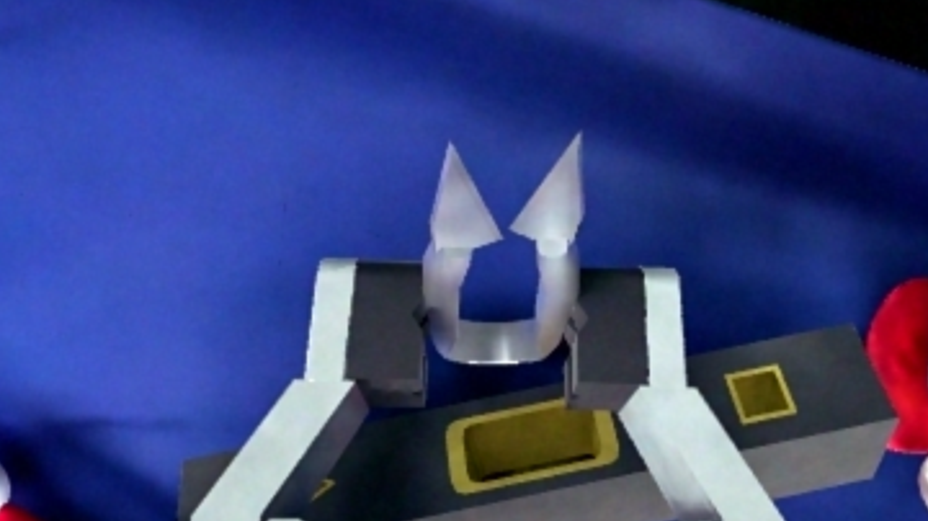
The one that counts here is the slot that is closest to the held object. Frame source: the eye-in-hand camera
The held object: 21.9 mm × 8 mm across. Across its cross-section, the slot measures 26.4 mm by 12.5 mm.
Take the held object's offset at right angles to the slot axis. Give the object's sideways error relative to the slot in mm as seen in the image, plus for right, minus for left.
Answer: -2.5 mm
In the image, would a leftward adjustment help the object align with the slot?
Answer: No
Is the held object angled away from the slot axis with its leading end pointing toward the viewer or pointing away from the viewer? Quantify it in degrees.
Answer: away, 23°
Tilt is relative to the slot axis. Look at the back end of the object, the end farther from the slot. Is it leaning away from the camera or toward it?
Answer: Toward it
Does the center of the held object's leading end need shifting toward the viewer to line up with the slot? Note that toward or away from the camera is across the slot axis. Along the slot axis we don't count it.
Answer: yes
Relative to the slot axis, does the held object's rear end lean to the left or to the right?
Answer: right
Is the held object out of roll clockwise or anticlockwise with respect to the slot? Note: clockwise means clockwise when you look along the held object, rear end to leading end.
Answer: clockwise
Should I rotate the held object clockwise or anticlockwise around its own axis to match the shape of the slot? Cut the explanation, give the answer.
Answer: anticlockwise
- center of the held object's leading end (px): (494, 343)
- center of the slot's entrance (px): (531, 441)
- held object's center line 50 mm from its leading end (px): (501, 279)
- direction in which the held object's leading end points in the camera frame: [-0.08, 0.31, 0.95]
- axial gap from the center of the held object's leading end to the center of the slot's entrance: 1.59 cm
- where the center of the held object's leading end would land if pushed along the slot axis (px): (504, 384)
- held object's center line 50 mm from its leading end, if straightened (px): (449, 163)
